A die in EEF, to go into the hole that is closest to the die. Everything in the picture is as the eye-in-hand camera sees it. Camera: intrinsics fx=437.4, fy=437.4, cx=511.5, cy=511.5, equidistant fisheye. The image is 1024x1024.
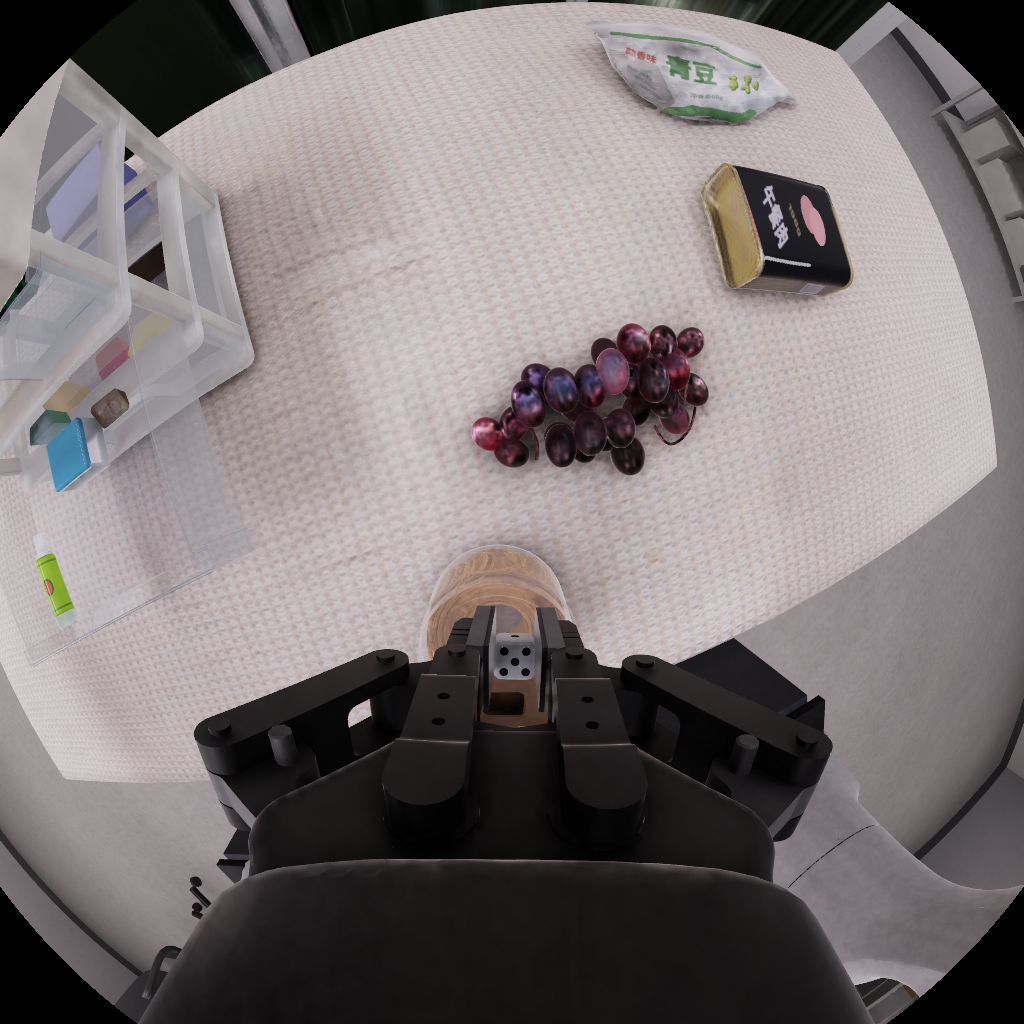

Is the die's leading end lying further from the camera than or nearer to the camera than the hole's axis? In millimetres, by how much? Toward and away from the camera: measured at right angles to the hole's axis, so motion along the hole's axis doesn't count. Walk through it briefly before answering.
Leading end at (513,674), hole at (504,703)
Gap along the axis ≈ 10.2 mm
Pushed straight in, it lands at (513,697)
Its miss has a component of 6.0 px further from the camera
Scale that way ≈ 1.38 px/mm
Offset = 6.0 / 1.38 = 4.3 mm
Answer: 4.3 mm further

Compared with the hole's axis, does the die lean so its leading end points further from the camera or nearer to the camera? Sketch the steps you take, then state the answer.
If it were straight, the die would be seen about 61° from end-on
It's seen about 70° from end-on
Its tail end leans 70 - 61 = 9° further from the camera, so its leading end points nearer to the camera
Answer: nearer

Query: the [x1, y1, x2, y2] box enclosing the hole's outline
[482, 691, 527, 715]

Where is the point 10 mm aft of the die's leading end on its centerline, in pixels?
(514,649)

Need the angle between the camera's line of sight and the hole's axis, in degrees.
57

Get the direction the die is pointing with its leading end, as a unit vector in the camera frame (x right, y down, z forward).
[-0.02, 1.00, -0.03]
